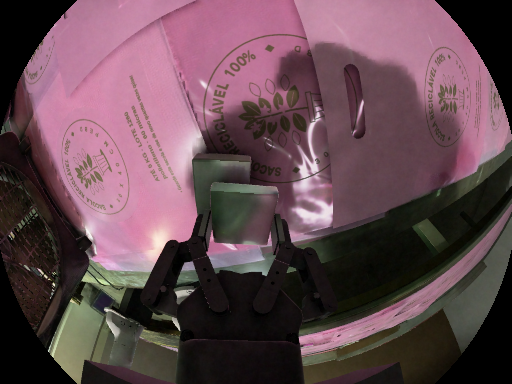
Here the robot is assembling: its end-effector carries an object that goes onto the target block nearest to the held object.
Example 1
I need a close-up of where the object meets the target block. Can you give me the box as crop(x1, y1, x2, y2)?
crop(170, 130, 340, 300)
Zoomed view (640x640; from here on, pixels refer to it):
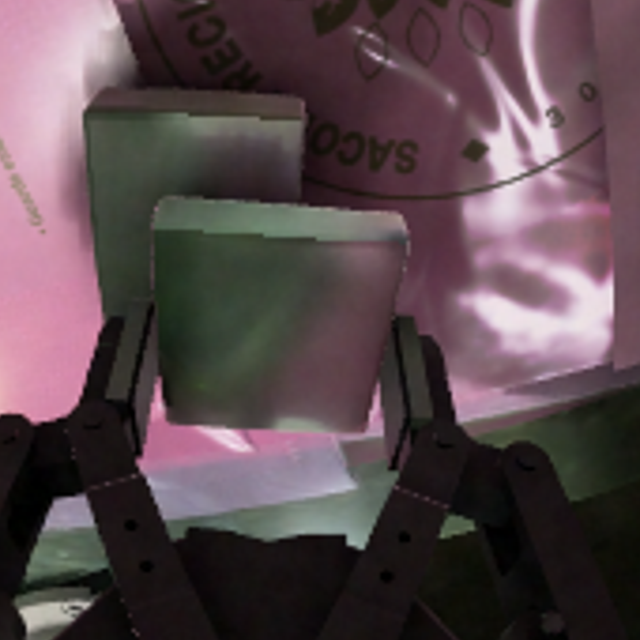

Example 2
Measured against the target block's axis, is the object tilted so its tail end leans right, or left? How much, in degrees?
Right, 2 deg

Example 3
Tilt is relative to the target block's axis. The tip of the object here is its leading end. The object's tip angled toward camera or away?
toward

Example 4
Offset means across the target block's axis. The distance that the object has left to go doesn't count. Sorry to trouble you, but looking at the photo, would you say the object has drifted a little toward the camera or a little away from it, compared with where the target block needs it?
away

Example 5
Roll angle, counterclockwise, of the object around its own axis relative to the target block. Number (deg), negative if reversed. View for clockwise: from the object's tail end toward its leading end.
-1

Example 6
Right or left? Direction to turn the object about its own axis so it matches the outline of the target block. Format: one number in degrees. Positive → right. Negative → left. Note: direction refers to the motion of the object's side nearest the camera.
-1

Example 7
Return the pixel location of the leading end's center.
[273, 312]

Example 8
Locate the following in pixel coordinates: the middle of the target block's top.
[191, 253]

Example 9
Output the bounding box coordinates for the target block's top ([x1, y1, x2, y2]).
[78, 108, 305, 370]

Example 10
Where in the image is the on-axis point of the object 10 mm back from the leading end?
[272, 338]

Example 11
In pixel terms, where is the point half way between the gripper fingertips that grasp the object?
[271, 335]

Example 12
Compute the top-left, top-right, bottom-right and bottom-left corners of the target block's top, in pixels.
[78, 108], [305, 120], [286, 370], [105, 357]

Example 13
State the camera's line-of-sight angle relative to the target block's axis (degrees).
34 deg

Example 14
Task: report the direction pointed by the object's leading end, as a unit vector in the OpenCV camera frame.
[-0.03, -0.58, 0.81]

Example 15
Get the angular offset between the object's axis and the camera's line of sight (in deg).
42 deg

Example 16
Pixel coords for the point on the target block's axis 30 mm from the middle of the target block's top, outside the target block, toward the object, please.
[173, 324]

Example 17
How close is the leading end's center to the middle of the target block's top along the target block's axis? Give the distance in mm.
5.7 mm

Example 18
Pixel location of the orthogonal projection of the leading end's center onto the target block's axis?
[188, 265]

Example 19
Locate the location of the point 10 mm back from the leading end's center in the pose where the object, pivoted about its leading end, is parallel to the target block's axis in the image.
[271, 335]
